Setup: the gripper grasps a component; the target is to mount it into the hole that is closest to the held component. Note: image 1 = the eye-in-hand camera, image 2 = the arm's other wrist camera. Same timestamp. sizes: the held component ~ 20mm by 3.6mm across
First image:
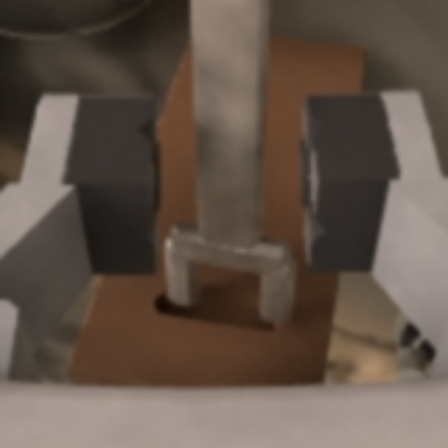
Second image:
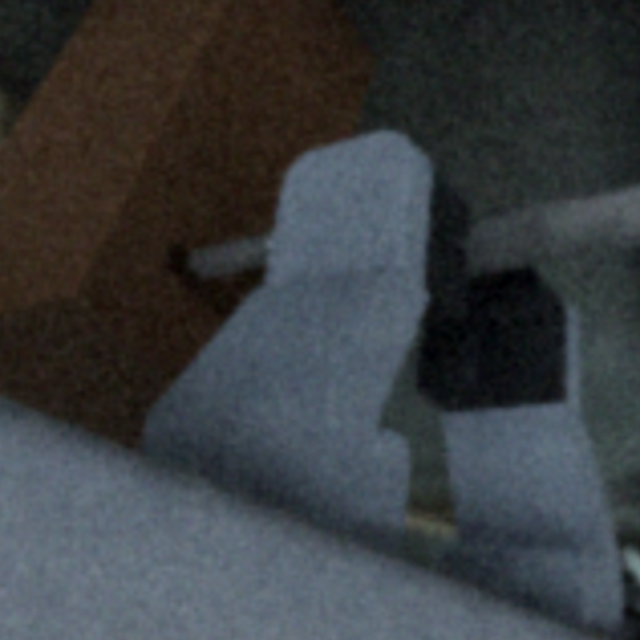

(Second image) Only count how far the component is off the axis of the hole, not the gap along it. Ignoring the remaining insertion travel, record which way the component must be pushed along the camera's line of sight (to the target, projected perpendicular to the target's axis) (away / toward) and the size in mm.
Toward, 1.7 mm
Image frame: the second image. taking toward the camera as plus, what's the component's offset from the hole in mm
-1.7 mm
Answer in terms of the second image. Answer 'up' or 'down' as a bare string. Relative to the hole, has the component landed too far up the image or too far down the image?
down
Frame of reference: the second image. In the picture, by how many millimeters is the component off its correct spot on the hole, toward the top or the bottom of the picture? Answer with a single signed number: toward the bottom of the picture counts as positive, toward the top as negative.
+1.0 mm
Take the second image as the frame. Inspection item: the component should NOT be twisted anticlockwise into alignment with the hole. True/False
False
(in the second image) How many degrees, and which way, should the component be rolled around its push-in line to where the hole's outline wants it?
2° counterclockwise.
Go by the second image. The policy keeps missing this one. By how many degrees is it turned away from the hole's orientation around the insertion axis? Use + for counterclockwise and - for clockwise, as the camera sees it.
-2°
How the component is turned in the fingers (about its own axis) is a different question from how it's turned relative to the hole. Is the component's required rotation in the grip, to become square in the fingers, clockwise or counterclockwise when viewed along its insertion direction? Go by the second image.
Counterclockwise
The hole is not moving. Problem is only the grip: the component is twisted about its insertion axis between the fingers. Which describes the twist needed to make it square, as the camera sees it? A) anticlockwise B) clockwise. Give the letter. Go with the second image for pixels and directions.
A
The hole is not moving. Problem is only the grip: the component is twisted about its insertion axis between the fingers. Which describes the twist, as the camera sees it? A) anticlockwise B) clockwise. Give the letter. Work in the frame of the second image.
B
